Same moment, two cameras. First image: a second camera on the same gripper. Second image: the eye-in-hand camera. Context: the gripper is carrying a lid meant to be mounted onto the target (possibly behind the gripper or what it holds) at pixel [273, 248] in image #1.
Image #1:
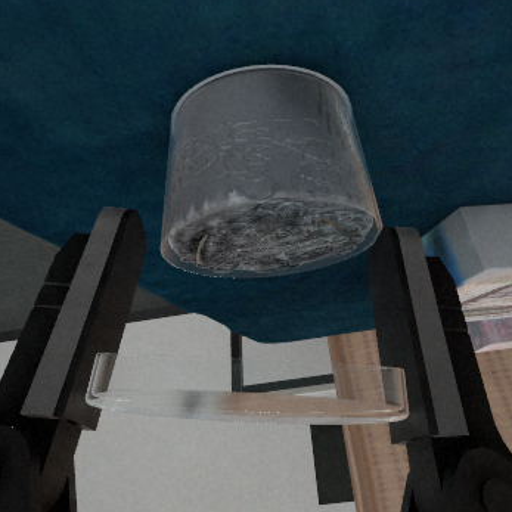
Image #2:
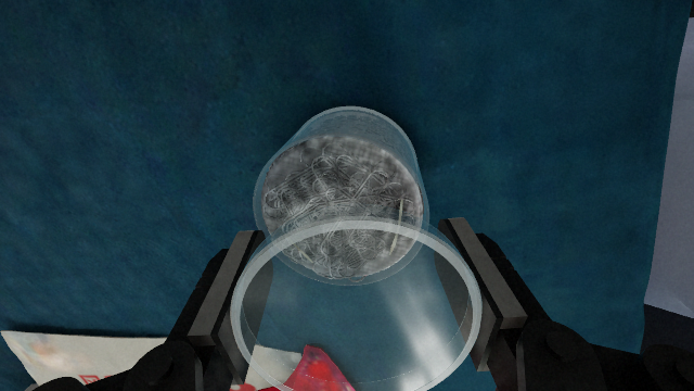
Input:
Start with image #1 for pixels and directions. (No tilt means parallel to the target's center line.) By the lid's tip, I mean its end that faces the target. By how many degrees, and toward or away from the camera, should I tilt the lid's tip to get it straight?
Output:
4 degrees, away from the camera.

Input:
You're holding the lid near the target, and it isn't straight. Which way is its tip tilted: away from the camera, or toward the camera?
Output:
toward

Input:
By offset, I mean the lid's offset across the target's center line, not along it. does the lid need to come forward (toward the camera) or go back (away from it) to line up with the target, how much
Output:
back, 10.5 mm

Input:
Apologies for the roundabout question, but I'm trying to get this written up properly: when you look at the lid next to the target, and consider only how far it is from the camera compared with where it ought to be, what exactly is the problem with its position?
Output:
It's too close to the camera

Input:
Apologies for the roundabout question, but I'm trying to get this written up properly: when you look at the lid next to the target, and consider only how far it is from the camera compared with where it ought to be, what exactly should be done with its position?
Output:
Move it farther from the camera

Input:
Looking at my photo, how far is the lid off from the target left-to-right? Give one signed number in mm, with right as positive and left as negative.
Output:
-6.8 mm

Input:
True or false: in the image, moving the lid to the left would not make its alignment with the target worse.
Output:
False

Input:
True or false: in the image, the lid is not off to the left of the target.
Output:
False

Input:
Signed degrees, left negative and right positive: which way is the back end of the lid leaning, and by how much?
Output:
-8°

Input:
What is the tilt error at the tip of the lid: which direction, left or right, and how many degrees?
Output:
Right, 8°

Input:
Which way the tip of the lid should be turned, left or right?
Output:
It should be turned to the left.
